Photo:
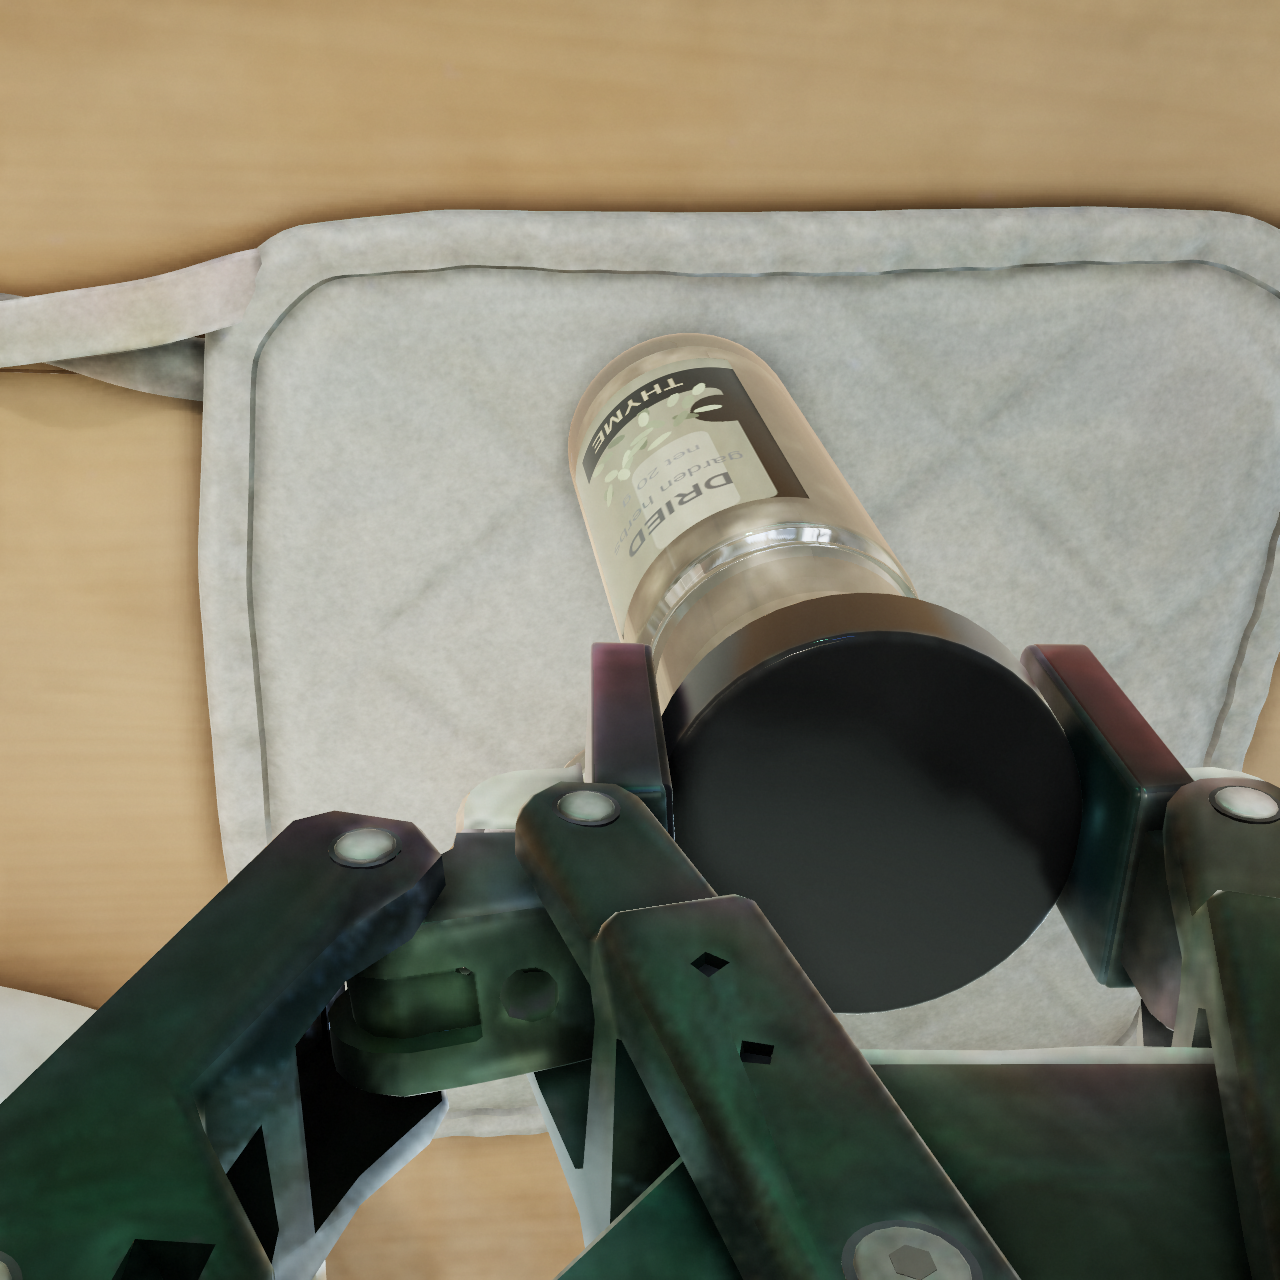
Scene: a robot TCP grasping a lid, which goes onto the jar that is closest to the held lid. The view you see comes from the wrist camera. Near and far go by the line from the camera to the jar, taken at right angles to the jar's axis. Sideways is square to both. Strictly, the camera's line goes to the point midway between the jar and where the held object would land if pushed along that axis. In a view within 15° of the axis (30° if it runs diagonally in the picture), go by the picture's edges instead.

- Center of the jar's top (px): x=808, y=715
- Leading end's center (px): x=850, y=784
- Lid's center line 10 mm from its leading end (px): x=866, y=831
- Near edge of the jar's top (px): x=756, y=606
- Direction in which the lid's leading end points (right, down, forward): [-0.03, -0.37, 0.93]
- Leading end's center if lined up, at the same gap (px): x=874, y=859
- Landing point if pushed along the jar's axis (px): x=784, y=646

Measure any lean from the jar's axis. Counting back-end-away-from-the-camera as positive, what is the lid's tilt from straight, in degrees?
-11.4 degrees

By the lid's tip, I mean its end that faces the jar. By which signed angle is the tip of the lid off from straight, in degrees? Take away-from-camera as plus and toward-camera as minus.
+11.4°

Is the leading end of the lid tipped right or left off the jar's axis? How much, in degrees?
3.1° right

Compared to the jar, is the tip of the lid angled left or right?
Right.

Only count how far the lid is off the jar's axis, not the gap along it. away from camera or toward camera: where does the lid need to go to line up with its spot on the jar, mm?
away from camera, 11.1 mm

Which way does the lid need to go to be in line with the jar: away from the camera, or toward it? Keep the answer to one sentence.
It needs to go away from the camera.
